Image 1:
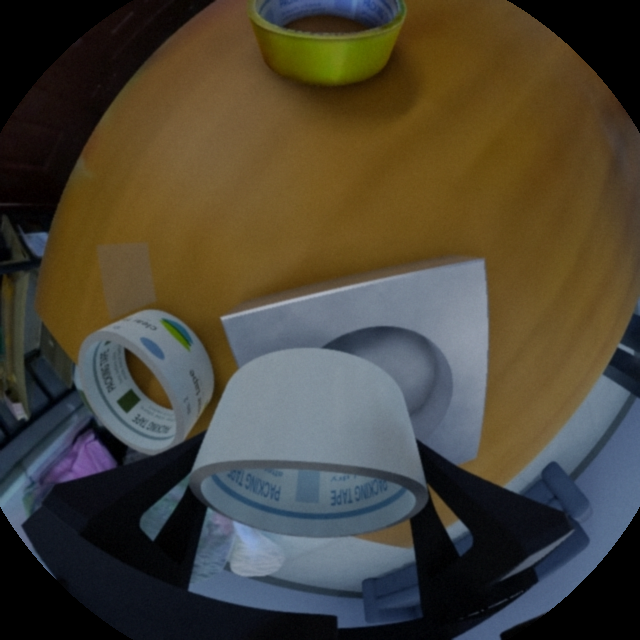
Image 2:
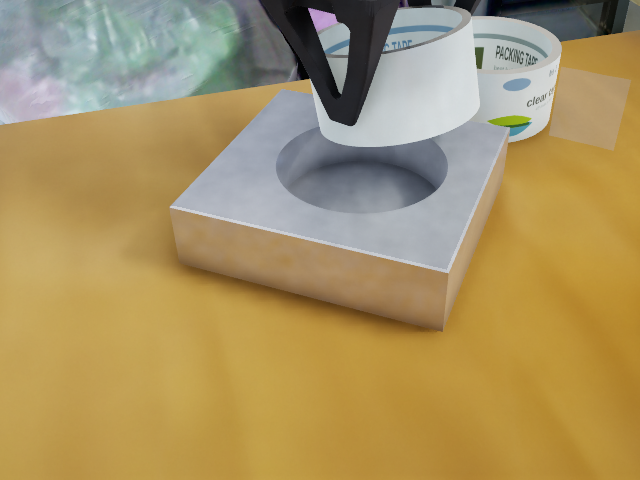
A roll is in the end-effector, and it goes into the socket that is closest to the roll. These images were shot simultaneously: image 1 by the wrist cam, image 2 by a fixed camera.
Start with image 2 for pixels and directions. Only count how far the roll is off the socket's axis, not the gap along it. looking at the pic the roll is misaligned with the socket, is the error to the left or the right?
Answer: to the right
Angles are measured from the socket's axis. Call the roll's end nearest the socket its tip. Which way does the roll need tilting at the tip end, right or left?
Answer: Left
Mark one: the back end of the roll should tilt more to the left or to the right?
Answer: right
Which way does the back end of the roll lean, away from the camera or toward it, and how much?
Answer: Away from the camera, 8 degrees.
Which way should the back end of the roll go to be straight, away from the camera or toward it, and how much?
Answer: Toward the camera, 8 degrees.
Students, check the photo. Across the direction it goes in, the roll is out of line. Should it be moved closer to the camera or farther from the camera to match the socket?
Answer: Closer
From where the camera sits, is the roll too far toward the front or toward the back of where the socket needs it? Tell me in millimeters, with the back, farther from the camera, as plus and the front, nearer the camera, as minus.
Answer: +26 mm
